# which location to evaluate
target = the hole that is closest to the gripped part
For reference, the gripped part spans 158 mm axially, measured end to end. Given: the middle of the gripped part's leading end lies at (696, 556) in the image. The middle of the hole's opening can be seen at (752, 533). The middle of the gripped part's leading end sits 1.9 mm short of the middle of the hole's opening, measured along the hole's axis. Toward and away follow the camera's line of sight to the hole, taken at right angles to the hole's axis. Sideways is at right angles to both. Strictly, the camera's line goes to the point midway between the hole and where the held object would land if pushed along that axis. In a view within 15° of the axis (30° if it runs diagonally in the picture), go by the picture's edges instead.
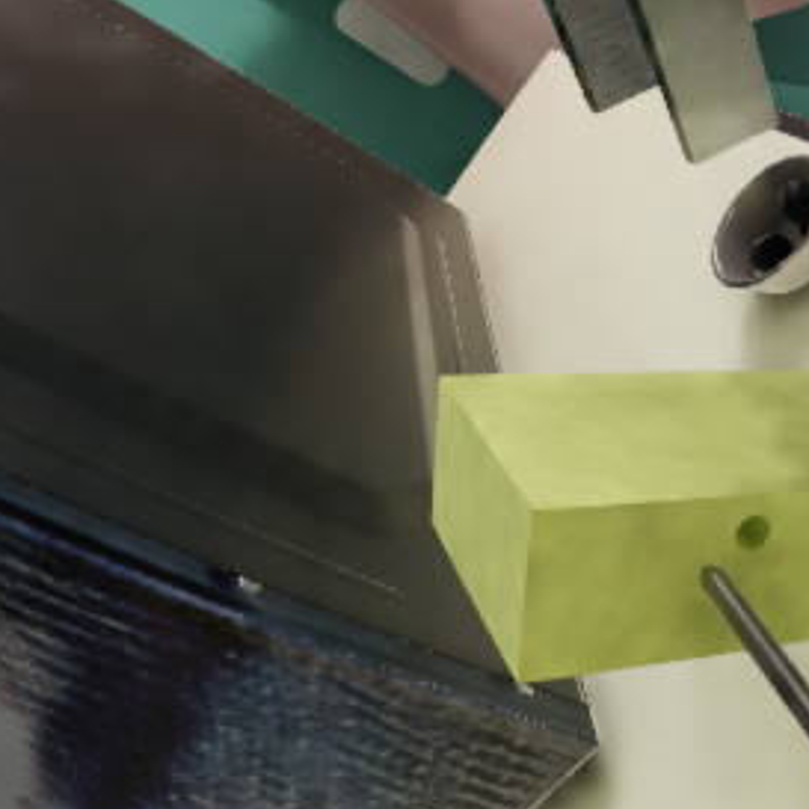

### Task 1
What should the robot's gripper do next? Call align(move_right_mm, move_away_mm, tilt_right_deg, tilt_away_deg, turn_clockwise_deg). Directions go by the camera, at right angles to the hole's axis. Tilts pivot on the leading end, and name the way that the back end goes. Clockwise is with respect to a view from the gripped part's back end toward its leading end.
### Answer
align(8.2, 6.1, 4, 1, 0)

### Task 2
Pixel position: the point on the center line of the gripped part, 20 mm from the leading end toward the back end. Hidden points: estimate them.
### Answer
(755, 637)

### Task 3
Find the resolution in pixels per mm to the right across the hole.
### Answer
6.8

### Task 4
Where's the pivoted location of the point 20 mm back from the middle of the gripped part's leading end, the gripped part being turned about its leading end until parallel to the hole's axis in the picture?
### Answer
(765, 629)

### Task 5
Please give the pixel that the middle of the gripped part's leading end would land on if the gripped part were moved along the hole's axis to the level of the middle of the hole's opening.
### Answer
(690, 549)
